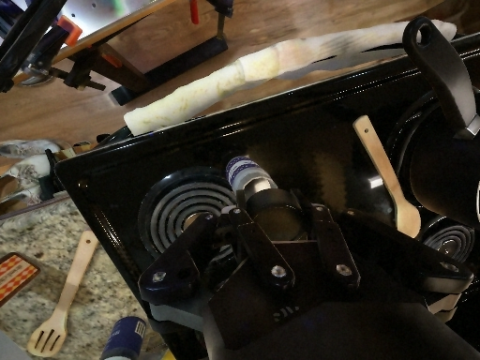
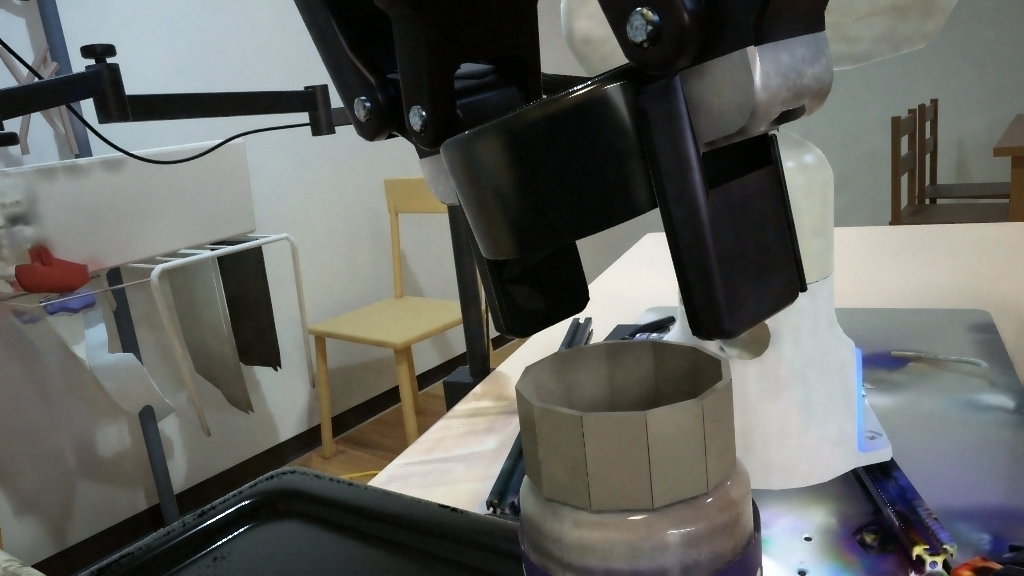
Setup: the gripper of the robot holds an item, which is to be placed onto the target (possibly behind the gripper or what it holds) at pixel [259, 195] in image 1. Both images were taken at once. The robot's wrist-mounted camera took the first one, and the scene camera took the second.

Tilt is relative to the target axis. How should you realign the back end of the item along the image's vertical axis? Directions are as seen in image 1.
Tilt it up

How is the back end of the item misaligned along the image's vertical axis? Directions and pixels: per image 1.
Tilted down

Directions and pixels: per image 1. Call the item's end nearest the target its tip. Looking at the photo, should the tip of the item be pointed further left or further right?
It should be pointed further left.

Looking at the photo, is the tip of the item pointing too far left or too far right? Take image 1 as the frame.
It's pointing too far right.

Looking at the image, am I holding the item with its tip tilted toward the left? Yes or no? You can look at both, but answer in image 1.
No

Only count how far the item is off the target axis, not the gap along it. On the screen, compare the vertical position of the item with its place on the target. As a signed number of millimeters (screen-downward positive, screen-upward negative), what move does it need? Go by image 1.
-2 mm

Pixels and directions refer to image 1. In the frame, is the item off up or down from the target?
down

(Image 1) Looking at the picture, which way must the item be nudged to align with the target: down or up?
Up
